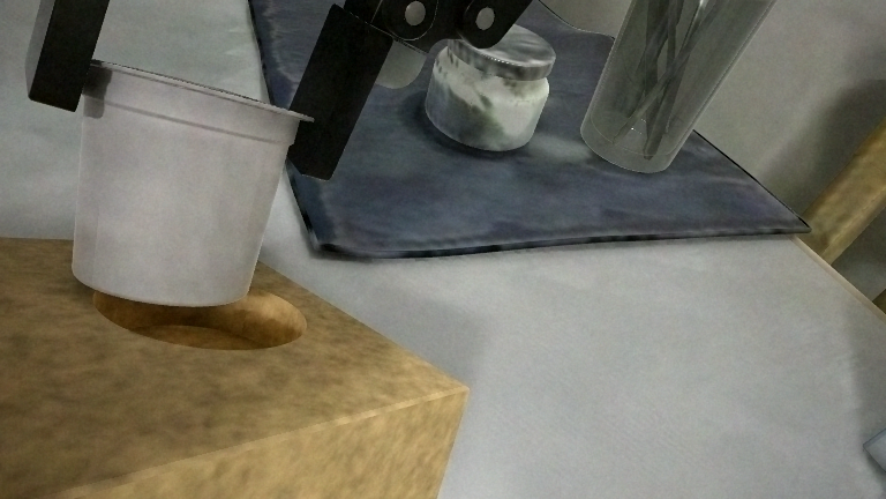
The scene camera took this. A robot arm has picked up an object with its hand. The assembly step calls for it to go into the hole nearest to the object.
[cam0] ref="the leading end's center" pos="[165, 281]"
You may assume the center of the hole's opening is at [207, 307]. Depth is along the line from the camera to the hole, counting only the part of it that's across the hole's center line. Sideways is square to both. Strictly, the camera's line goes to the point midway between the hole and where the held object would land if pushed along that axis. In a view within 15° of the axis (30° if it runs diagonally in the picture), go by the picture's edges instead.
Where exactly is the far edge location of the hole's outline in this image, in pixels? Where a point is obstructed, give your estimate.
[210, 276]

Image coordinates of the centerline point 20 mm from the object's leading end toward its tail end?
[180, 197]

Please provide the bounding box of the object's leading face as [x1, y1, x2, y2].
[71, 258, 247, 308]

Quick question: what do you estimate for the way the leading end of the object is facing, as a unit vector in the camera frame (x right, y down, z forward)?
[-0.24, 0.96, 0.14]

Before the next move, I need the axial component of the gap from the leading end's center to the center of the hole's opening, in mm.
1.6

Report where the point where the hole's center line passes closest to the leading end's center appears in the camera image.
[208, 300]

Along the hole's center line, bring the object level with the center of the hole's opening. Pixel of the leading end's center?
[163, 287]

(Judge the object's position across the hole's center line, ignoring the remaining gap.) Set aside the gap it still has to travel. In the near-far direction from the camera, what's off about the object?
It's too far from the camera.

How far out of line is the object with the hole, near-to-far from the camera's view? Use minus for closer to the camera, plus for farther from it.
+8.6 mm

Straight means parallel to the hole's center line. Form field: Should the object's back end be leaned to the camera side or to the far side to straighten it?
The back end should be leaned 2.6° to the camera side.

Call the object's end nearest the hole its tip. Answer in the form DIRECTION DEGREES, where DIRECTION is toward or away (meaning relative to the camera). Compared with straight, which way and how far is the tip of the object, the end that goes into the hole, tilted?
toward 2.6
